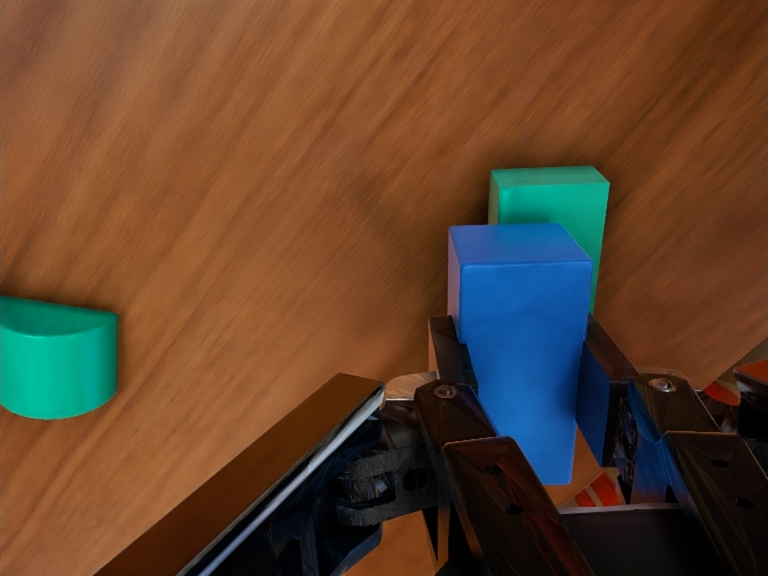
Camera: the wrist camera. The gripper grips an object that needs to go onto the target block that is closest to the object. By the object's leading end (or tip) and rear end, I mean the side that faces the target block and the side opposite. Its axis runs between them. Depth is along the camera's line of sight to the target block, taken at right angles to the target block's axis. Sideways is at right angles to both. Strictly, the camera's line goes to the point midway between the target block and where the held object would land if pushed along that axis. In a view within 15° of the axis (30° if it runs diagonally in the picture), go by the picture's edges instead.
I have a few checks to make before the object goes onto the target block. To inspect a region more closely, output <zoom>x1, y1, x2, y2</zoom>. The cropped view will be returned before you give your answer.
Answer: <zoom>230, 100, 650, 520</zoom>
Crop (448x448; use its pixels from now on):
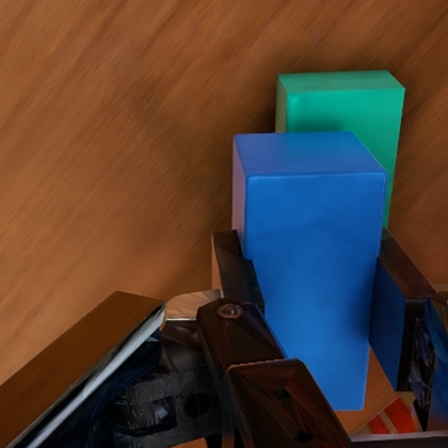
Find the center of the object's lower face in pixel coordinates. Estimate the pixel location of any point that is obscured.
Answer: [287, 243]
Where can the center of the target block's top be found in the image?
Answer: [336, 203]
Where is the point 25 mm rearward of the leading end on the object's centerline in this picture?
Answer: [307, 291]
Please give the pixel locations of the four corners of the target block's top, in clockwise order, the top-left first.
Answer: [286, 92], [406, 87], [378, 297], [276, 302]
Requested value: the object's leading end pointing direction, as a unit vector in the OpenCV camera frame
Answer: [-0.01, -0.38, 0.93]
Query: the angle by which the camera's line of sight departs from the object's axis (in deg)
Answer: 27 degrees
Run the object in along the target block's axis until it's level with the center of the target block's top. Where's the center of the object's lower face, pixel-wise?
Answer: [284, 233]
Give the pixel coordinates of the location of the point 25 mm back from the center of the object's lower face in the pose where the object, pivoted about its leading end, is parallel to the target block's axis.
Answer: [307, 301]
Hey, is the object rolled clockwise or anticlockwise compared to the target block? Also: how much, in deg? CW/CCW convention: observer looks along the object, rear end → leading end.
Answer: Clockwise, 1 degree
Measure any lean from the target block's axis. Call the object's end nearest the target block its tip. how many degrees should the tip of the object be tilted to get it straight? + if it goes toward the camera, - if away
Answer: +6°
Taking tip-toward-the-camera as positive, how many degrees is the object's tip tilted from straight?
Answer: -6 degrees
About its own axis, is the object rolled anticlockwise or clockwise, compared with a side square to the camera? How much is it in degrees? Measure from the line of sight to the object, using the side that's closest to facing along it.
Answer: Clockwise, 22 degrees
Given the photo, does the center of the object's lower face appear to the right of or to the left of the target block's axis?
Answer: Left
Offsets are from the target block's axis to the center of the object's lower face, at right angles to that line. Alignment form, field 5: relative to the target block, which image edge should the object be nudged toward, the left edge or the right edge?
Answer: Right edge
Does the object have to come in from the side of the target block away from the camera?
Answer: Yes
